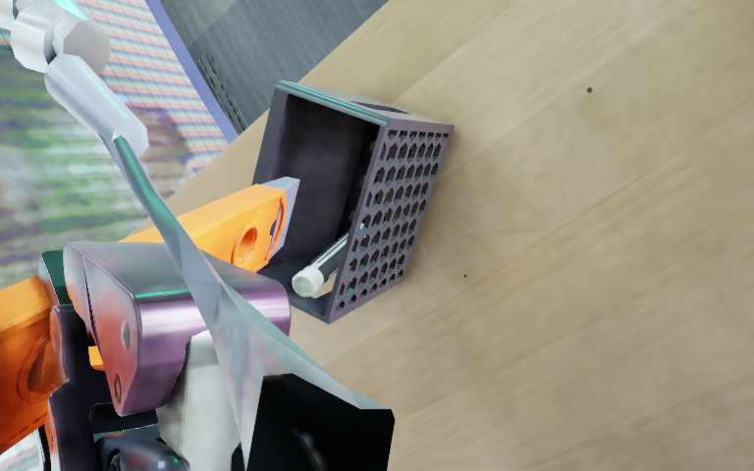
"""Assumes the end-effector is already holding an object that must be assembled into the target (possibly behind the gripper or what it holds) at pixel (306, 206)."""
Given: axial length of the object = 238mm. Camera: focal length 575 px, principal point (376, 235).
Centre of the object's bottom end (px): (284, 211)
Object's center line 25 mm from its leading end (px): (266, 222)
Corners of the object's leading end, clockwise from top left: (286, 174), (300, 179), (283, 246), (269, 241)
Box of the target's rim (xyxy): [242, 92, 380, 316]
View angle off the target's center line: 31°
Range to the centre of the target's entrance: 36.2 cm
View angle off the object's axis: 27°
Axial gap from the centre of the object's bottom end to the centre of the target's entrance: 29 mm
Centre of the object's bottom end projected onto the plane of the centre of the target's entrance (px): (310, 206)
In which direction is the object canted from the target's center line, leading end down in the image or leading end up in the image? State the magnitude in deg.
9° up
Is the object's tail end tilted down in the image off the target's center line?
Yes
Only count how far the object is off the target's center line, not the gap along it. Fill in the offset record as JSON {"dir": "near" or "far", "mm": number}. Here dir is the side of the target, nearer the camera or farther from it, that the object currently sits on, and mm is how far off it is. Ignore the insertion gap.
{"dir": "near", "mm": 3}
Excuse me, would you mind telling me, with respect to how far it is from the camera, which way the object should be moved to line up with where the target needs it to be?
Farther from the camera
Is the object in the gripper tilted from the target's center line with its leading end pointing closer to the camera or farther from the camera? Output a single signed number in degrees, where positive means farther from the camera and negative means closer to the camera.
+8
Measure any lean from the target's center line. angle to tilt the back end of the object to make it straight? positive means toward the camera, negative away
-8°
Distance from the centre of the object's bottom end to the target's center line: 3 mm
